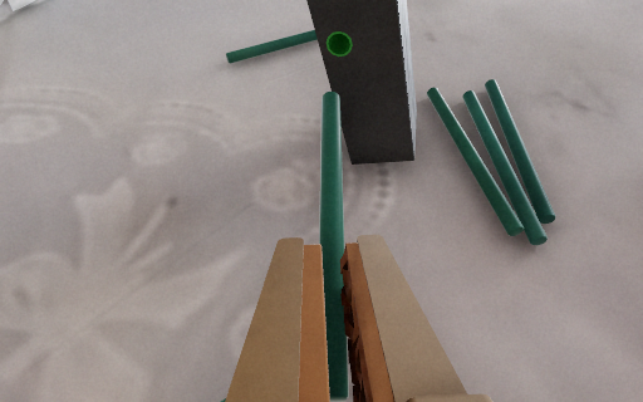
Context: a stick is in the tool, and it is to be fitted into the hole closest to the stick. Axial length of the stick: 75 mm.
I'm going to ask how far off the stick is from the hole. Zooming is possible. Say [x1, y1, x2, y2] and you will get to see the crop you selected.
[230, 20, 420, 210]
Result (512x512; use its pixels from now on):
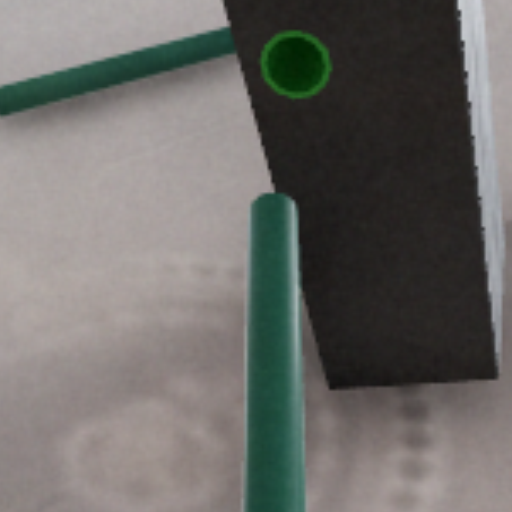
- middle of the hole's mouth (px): (295, 65)
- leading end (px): (272, 210)
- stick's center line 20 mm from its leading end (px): (273, 348)
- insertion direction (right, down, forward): [0.18, -0.76, 0.63]
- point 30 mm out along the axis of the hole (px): (243, 243)
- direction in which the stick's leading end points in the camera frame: [0.01, -0.79, 0.62]
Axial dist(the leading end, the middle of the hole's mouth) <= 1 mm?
no
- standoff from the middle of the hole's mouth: 13.3 mm
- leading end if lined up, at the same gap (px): (275, 135)
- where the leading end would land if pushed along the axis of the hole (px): (292, 138)
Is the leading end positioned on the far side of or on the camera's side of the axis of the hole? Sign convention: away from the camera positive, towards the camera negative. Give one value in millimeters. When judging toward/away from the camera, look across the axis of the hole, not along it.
+8.3
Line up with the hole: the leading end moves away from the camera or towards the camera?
towards
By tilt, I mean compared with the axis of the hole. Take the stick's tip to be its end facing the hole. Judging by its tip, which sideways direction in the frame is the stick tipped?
Left
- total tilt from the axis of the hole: 10 degrees
